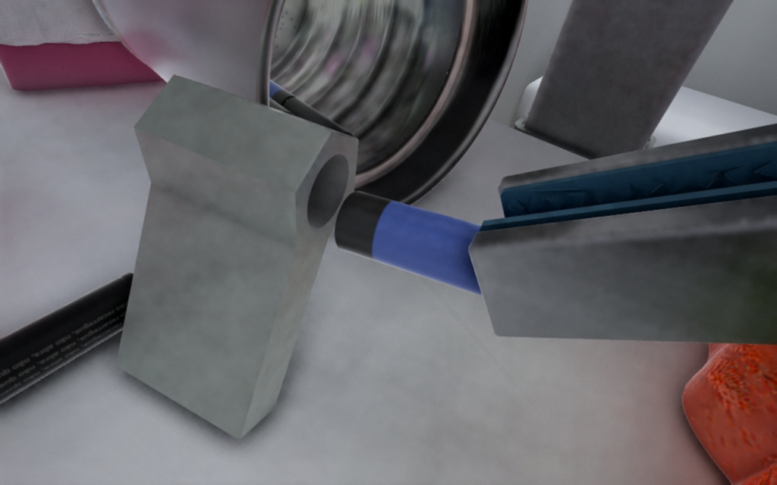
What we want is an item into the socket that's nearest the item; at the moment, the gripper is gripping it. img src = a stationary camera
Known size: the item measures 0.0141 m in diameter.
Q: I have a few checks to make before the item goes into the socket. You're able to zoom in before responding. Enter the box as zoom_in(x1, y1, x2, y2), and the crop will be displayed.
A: zoom_in(250, 50, 540, 340)
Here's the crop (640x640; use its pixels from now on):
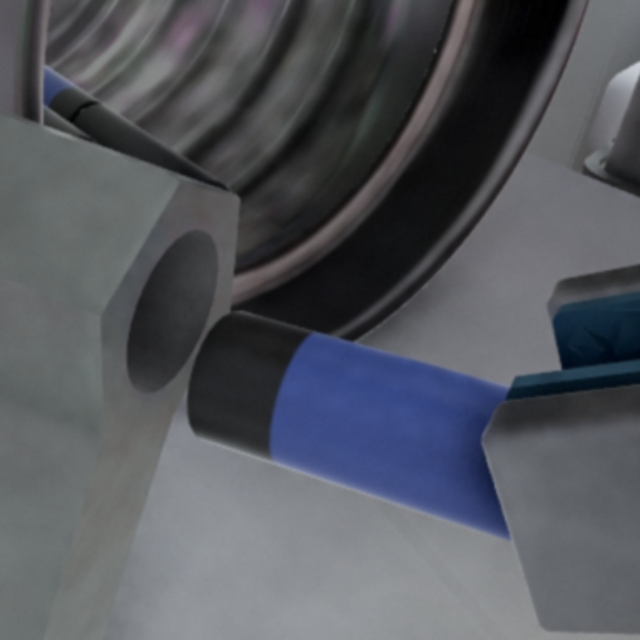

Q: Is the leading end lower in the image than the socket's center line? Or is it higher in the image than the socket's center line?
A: Lower

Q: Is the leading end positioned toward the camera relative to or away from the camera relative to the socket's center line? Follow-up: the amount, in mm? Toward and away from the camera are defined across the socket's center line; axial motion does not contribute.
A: Away, 4.0 mm

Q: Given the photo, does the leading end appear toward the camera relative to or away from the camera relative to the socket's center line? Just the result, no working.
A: Away

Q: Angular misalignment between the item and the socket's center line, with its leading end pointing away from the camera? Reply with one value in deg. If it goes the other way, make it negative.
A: 3

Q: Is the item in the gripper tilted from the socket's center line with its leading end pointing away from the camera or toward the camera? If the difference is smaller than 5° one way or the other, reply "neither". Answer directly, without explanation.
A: neither

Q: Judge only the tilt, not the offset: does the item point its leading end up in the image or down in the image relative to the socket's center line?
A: Down

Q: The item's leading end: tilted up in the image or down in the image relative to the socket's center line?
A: Down

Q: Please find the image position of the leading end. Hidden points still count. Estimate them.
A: (206, 371)

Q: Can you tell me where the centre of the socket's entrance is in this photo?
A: (175, 313)

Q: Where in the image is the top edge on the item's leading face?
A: (225, 309)

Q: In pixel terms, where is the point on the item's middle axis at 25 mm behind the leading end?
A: (431, 440)

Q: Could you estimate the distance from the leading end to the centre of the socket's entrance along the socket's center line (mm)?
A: 4.0 mm

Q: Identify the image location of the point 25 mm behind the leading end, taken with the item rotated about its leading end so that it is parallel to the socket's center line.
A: (425, 462)

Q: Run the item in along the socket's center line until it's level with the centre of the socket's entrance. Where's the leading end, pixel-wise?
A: (174, 357)
